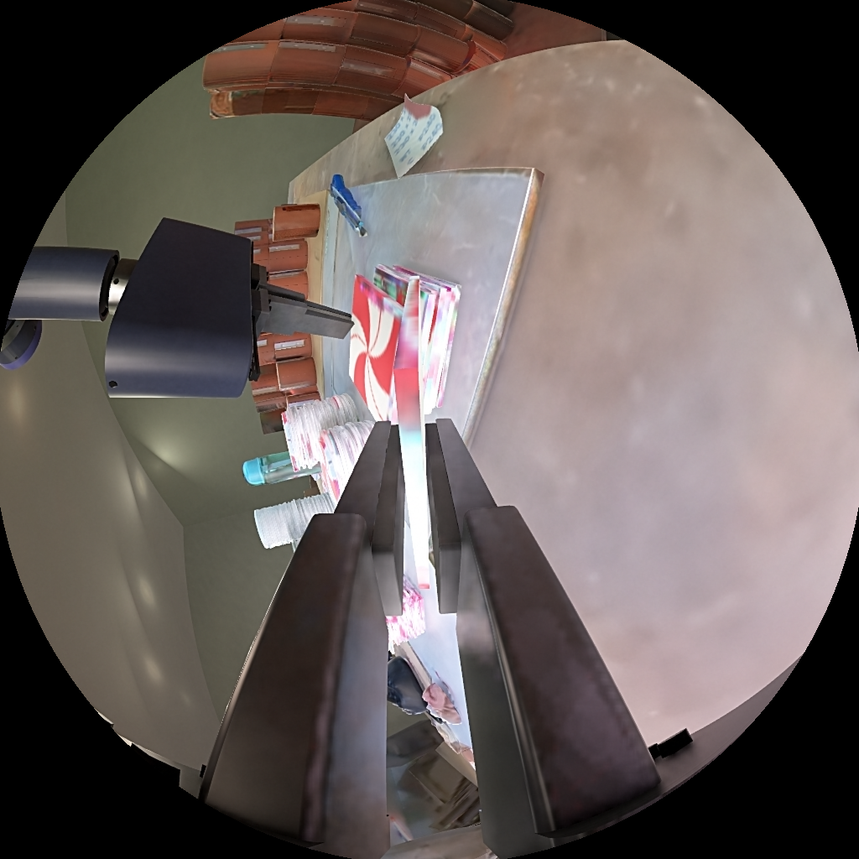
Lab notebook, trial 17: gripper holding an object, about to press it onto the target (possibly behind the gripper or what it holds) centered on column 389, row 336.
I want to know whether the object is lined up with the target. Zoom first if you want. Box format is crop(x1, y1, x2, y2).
crop(260, 270, 560, 570)
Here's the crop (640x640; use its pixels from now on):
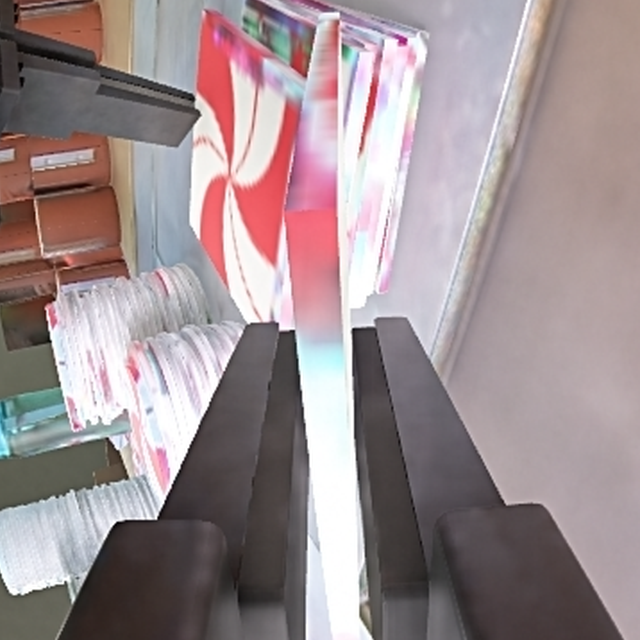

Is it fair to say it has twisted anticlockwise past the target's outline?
No

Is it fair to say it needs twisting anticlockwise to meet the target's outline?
Yes

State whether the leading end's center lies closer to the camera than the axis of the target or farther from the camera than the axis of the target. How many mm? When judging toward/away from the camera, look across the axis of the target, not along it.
Closer, 10.5 mm

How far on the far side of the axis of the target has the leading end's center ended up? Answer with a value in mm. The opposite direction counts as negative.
-10.5

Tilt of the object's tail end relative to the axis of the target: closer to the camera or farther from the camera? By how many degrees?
0°

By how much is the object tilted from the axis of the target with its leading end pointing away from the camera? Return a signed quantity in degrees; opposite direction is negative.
0

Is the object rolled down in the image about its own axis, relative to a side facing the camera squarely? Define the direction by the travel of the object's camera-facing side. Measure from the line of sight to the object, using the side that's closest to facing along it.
Yes

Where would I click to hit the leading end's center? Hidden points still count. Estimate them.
(244, 174)

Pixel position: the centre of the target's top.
(276, 141)

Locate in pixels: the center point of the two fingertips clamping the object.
(184, 120)

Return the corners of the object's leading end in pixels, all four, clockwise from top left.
(213, 8), (325, 94), (285, 365), (198, 221)

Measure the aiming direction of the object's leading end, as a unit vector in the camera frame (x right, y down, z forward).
[0.86, -0.20, 0.47]

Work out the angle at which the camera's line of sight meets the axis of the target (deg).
66°

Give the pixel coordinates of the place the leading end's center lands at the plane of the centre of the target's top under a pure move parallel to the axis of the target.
(290, 169)

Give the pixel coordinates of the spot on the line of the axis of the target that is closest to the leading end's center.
(232, 145)

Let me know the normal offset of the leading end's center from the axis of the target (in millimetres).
15.3 mm
